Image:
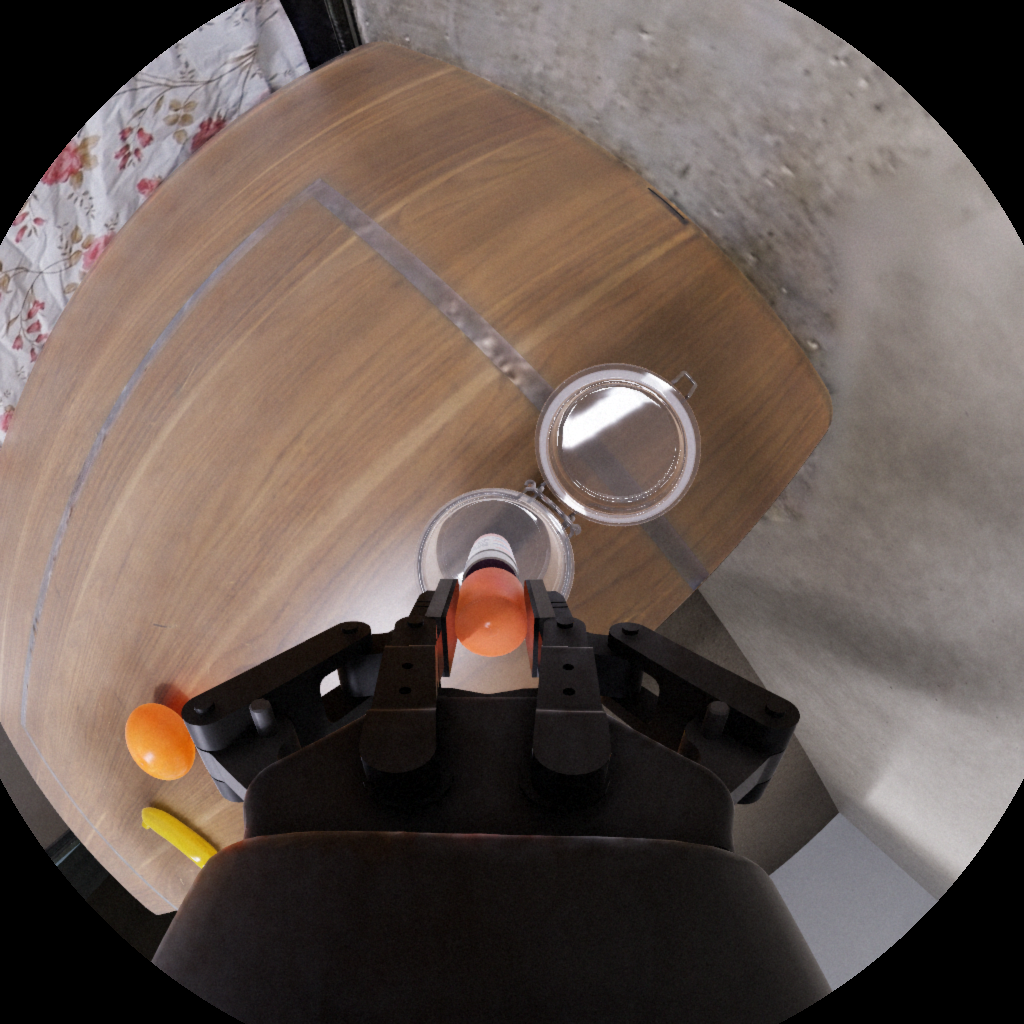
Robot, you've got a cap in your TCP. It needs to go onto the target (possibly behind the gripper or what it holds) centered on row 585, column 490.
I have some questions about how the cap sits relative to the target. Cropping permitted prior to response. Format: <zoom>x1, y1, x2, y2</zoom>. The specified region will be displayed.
<zoom>450, 510, 580, 640</zoom>
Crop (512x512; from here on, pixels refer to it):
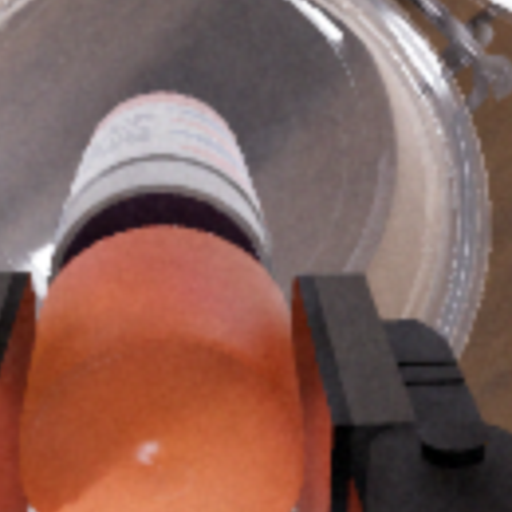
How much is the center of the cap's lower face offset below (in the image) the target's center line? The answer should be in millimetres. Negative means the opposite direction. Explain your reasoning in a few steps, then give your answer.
Leading end at [164, 343], target at [160, 297]
Gap along the axis ≈ 4.7 mm
Pushed straight on, it lands at [164, 332]
Its miss has a component of 35.0 px down in the image
Scale that way ≈ 8.95 px/mm
Offset = 35.0 / 8.95 = 3.9 mm
Answer: 3.9
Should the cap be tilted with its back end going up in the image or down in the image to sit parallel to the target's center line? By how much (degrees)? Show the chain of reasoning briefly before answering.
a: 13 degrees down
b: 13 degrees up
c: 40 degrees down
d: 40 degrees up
Leading end at [164, 343]
20 mm back along its center line: [162, 439]
If it were straight, that would be at [164, 397]
The difference has a component of 44.3 px down in the image
At about 10.13 px/mm, that's 44.3 / 10.13 = 4.4 mm
Its back end leans asin(4.4 / 20) = 13° that way, so its leading end points up in the image
Answer: b
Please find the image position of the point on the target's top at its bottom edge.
[162, 409]
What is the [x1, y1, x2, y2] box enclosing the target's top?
[45, 183, 277, 407]
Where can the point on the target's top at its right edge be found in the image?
[277, 296]
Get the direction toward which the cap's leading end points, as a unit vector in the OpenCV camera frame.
[-0.04, -0.26, 0.97]
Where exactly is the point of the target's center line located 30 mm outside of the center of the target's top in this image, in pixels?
[159, 372]
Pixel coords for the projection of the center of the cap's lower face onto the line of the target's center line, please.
[160, 307]
